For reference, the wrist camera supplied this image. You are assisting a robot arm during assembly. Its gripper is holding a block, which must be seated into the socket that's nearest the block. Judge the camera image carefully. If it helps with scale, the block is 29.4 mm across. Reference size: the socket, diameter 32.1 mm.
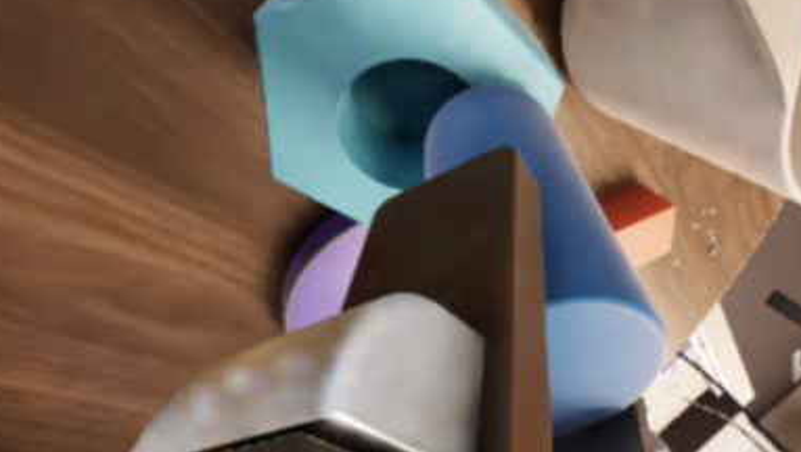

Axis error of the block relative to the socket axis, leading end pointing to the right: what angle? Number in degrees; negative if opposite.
-1
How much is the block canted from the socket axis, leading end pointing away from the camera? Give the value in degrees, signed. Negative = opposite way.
4
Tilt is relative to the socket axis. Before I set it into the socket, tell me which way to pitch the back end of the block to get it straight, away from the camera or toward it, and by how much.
Away from the camera by 4°
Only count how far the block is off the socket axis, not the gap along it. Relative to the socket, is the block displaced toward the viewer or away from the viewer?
Away from the viewer
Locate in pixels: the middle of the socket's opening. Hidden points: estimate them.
(415, 133)
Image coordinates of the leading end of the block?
(492, 149)
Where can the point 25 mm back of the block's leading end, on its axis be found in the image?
(509, 215)
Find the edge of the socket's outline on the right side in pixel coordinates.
(488, 127)
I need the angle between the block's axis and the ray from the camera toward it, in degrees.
29
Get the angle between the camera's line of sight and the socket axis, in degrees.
30
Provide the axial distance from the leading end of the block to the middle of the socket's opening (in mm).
4
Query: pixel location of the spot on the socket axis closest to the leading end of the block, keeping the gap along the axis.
(415, 141)
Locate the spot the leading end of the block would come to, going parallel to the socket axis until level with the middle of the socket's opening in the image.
(490, 141)
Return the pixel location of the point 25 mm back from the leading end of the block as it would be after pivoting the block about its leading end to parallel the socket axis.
(508, 222)
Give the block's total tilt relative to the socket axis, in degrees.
4
